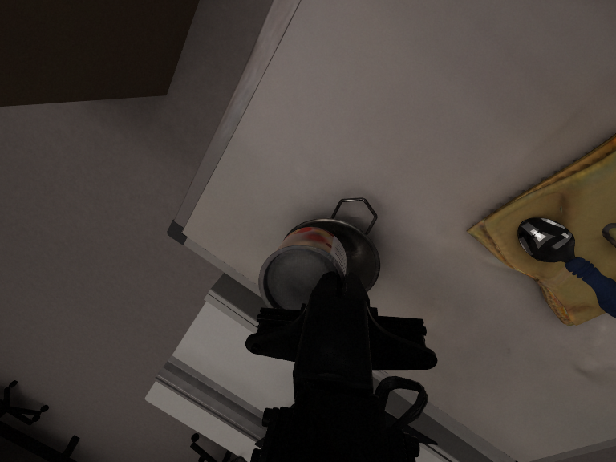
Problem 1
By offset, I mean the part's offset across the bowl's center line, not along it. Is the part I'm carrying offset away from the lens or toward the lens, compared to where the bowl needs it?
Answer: It's offset toward the lens.
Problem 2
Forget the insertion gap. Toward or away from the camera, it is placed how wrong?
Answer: Too much toward the camera
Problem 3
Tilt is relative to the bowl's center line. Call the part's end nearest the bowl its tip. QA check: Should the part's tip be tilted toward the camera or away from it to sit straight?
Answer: The tip should be tilted 12° toward the camera.
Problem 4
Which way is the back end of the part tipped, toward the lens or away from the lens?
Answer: Toward the lens
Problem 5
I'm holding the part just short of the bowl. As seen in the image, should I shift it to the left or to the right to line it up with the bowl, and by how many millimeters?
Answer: To the right, 15.8 mm
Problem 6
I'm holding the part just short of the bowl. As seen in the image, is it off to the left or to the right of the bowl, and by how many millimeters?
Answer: To the left, 15.8 mm
